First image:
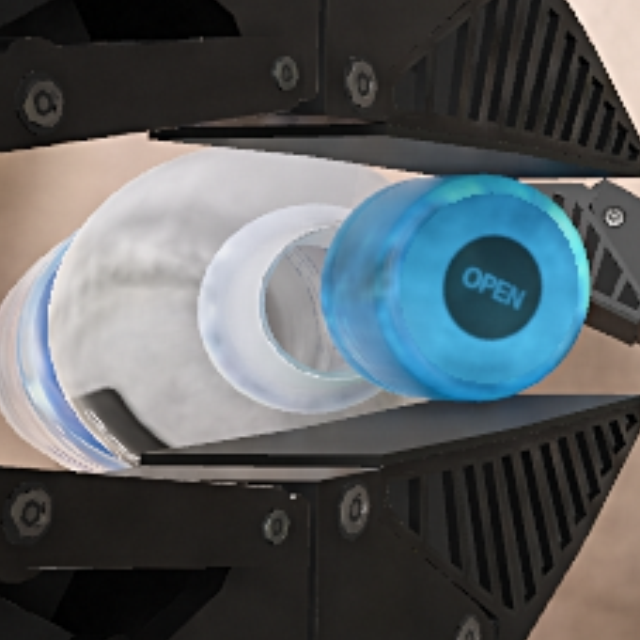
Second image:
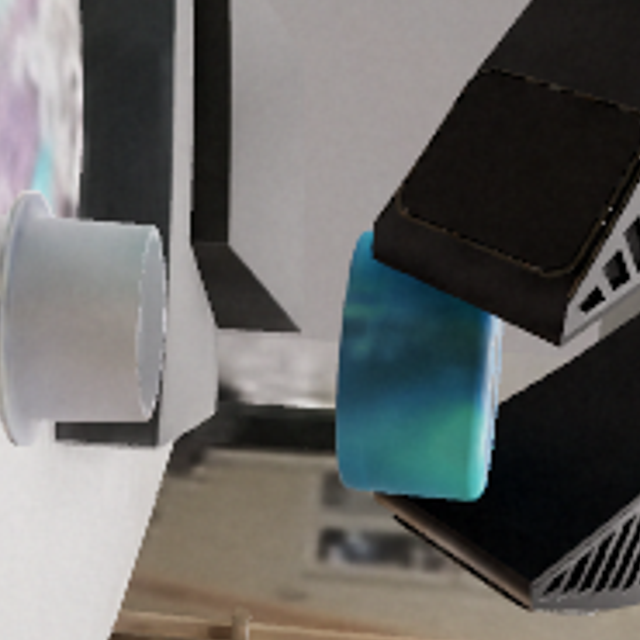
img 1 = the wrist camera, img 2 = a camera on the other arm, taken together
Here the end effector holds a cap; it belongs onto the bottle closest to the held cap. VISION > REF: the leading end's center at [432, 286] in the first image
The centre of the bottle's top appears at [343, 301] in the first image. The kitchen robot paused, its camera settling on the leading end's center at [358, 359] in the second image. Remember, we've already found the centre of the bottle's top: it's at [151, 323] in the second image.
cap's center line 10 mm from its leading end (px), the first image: [467, 287]
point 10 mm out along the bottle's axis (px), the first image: [361, 297]
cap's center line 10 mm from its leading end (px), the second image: [438, 366]
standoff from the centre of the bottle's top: 26.6 mm
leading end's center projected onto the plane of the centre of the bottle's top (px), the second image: [146, 347]
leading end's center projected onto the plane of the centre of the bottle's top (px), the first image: [378, 298]
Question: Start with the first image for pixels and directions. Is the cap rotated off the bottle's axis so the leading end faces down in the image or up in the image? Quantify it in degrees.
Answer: 4 deg up
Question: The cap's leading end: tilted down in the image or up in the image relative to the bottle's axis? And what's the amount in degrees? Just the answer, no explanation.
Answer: 4 deg up
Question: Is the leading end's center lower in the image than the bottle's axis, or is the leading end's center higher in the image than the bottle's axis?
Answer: higher
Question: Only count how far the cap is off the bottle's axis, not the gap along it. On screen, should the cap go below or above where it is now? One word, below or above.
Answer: below
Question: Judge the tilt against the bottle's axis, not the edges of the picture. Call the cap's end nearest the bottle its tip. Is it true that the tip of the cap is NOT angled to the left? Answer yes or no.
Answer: no
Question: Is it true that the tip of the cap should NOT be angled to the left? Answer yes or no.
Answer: yes
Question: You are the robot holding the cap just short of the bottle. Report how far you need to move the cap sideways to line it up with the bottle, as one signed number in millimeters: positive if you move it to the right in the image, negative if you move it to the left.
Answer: -5.0 mm
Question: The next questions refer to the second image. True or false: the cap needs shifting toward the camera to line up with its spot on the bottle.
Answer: False
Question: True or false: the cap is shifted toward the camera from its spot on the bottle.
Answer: True
